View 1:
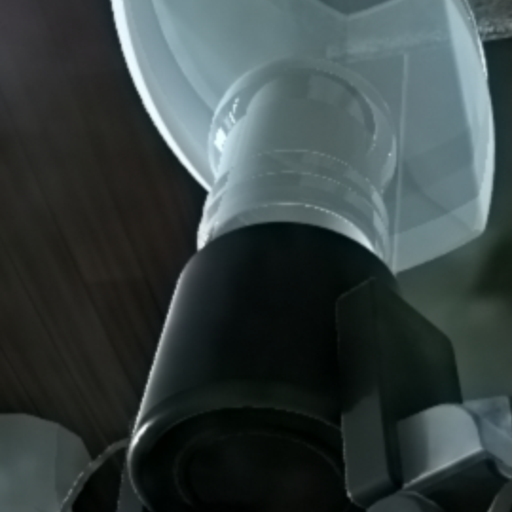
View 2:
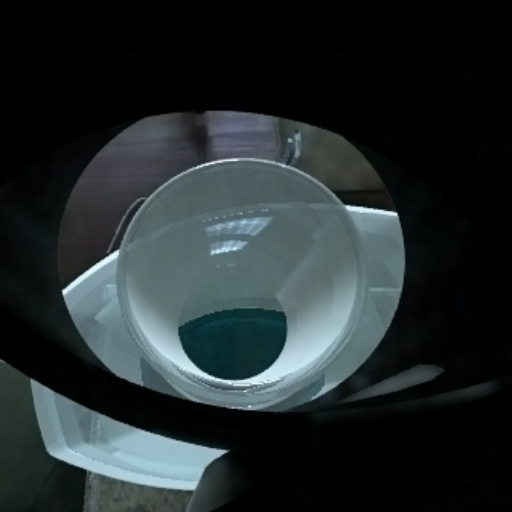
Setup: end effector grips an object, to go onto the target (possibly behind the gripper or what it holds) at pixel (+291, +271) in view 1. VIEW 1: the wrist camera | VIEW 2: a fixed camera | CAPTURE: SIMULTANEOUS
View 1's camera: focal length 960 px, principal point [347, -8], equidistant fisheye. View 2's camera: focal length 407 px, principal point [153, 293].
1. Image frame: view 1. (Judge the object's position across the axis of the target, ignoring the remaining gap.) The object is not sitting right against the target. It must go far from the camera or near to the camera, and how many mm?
Near to the camera, by 2 mm.
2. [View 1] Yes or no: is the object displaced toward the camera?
No
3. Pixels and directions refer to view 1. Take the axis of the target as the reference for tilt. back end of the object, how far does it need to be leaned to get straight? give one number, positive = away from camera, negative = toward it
+4°
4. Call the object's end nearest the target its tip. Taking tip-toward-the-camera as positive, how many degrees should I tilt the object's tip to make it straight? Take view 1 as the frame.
4 degrees
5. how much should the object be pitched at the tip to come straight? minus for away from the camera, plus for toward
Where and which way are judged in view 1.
+4°
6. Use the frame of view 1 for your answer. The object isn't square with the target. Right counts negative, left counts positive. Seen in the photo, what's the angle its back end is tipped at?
2°
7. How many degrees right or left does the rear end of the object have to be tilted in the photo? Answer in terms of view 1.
2° right.
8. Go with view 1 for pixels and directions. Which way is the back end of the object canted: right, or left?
It's canted left.
